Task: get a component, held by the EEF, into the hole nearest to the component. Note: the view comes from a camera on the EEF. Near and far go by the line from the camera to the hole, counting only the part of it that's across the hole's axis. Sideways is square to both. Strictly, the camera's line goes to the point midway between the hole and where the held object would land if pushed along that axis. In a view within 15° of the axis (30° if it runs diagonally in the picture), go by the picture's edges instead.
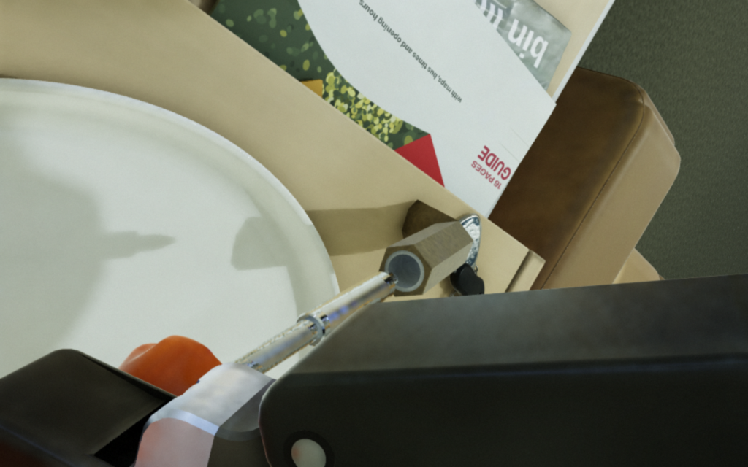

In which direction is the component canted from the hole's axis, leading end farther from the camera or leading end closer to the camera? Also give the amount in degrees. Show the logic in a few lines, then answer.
If it were straight, the component would be seen about 25° from end-on
It's seen about 28° from end-on
Its tail end leans 28 - 25 = 3° farther from the camera, so its leading end points closer to the camera
Answer: Closer, 3 degrees
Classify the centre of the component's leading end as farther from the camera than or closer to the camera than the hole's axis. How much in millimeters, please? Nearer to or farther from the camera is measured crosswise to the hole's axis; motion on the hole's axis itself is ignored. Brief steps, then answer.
Leading end at (396, 276), hole at (404, 271)
Gap along the axis ≈ 19.2 mm
Pushed straight in, it lands at (415, 265)
Its miss has a component of 12.4 px closer to the camera
Scale that way ≈ 2.46 px/mm
Offset = 12.4 / 2.46 = 5.0 mm
Answer: Closer, 5.0 mm
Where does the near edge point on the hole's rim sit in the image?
(417, 262)
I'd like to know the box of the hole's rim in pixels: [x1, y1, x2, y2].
[388, 254, 420, 288]
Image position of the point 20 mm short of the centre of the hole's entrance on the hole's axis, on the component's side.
(383, 283)
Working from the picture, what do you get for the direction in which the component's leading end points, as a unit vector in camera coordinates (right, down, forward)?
[0.43, -0.19, 0.88]
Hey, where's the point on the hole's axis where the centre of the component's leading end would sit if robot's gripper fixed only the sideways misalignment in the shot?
(384, 283)
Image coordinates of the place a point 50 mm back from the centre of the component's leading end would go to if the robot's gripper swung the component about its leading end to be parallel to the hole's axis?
(329, 317)
